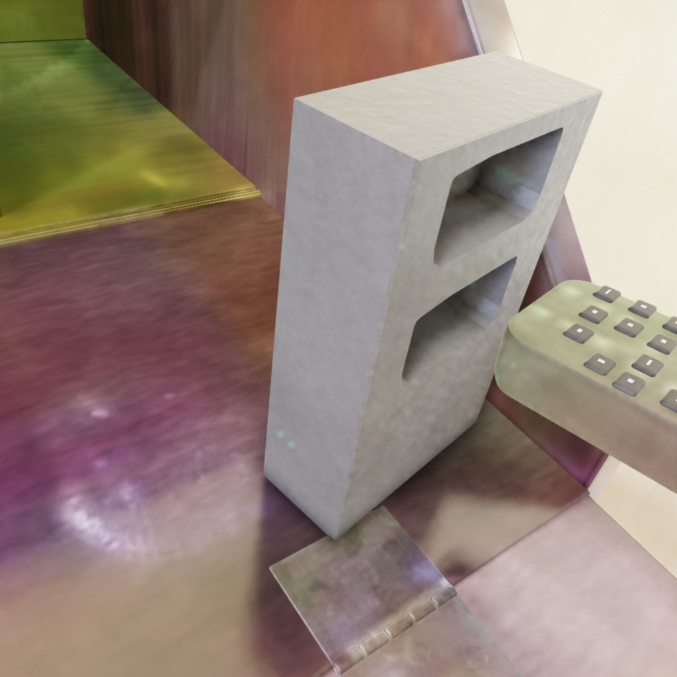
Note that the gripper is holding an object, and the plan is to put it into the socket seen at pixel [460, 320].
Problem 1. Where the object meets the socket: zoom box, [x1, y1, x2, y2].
[277, 140, 677, 540]
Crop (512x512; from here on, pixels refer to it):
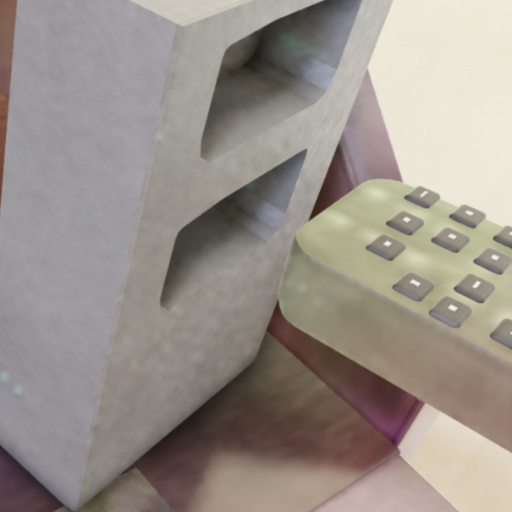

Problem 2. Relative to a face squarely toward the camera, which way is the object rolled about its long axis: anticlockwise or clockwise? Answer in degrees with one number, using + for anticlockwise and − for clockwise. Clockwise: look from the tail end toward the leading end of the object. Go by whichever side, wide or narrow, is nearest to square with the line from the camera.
+34
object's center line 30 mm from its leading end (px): (458, 306)
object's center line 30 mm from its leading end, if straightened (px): (453, 315)
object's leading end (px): (321, 236)
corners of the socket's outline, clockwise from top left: (179, 225), (309, 146), (278, 233), (154, 320)
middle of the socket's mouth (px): (234, 230)

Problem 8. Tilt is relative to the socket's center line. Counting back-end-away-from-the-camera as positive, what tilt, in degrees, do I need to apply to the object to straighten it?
2 degrees

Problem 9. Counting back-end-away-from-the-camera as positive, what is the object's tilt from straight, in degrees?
-2 degrees

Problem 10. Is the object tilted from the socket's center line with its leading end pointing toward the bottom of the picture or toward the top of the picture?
down
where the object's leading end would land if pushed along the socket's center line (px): (272, 207)

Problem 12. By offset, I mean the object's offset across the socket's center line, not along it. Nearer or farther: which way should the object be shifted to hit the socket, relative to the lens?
Nearer

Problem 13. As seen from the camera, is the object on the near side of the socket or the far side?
far
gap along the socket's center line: 12.5 mm
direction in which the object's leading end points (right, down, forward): [-0.73, -0.46, 0.52]
